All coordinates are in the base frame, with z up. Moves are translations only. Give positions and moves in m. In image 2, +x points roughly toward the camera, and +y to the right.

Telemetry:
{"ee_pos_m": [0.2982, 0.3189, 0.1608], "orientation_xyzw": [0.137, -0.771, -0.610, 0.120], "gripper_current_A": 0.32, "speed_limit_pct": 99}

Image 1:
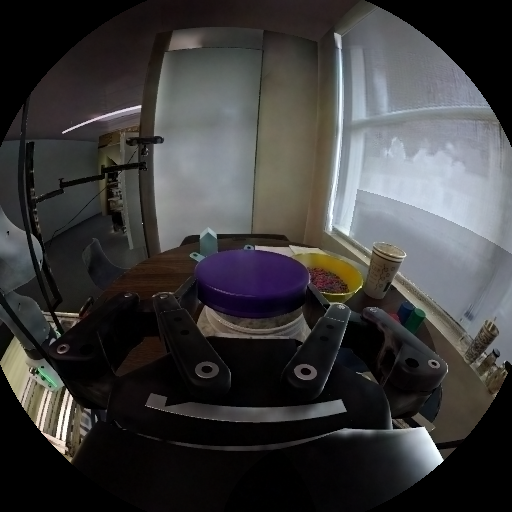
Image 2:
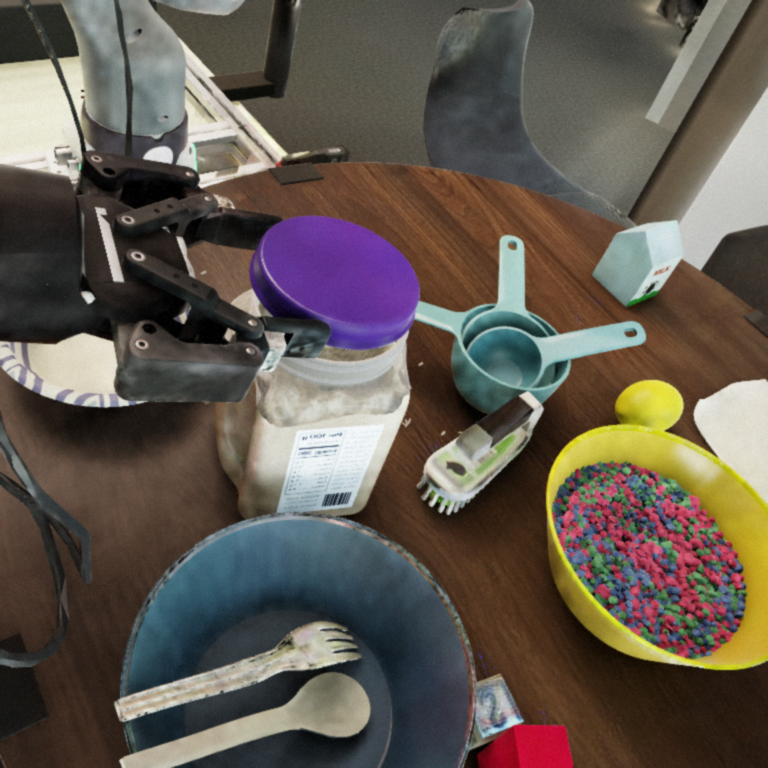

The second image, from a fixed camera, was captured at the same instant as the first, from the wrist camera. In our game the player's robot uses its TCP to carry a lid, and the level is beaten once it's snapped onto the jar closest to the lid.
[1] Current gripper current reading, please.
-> 0.32 A
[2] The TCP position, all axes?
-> [0.2982, 0.3189, 0.1608]
